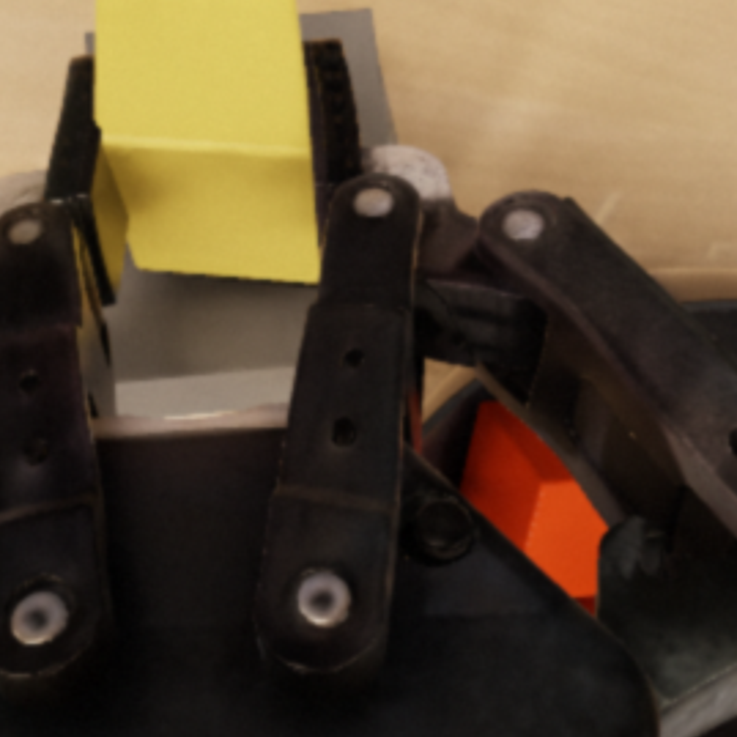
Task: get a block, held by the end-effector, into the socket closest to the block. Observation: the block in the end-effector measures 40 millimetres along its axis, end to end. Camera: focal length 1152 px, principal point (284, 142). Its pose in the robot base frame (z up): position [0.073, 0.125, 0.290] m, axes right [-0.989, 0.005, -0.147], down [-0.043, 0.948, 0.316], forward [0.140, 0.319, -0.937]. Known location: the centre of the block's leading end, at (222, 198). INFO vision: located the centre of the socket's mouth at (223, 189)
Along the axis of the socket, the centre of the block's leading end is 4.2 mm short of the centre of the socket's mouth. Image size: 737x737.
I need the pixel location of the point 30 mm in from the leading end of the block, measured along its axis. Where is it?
(205, 98)
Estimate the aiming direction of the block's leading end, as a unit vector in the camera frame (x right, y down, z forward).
[0.05, 0.57, 0.82]
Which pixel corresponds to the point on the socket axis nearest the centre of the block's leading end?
(222, 180)
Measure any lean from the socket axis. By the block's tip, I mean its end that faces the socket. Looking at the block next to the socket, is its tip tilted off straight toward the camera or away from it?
Its tip is tilted off toward the camera.
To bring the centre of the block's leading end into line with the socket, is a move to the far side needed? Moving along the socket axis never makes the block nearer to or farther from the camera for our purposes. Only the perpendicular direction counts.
Yes
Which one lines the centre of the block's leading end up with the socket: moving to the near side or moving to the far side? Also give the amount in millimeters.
Far side, 3.4 mm
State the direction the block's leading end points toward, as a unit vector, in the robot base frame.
[0.04, 0.80, -0.60]
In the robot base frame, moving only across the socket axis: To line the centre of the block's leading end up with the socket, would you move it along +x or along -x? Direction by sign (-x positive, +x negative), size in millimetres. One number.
-0.5
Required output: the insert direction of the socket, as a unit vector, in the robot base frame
[0.10, 0.68, -0.73]
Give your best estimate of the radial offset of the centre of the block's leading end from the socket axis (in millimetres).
3.4 mm
